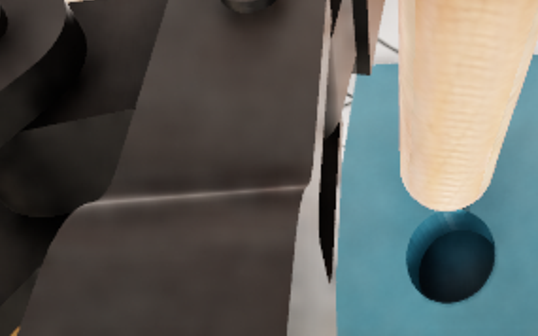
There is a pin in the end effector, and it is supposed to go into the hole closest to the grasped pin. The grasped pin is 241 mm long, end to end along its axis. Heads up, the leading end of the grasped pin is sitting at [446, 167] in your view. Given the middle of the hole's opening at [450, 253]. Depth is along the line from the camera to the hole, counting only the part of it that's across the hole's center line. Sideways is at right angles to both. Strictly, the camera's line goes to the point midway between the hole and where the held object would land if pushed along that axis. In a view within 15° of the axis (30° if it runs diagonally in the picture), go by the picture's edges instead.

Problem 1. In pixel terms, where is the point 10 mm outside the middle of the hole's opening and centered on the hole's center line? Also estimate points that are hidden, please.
[445, 243]
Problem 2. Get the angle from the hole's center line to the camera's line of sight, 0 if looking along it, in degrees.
18°
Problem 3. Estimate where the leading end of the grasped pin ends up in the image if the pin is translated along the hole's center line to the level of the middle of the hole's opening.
[459, 200]
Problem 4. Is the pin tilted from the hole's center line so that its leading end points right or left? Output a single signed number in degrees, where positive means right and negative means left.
-10
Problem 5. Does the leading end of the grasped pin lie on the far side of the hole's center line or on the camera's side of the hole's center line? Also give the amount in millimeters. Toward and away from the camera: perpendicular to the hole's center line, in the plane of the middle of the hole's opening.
Far side, 13 mm
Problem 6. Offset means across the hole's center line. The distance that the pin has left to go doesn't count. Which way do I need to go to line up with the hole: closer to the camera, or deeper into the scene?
Closer to the camera.
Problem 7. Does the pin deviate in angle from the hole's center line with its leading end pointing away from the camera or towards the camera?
Away
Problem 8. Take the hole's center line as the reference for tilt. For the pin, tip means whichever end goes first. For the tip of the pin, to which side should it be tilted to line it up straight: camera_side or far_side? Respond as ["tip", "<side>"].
["tip", "camera_side"]
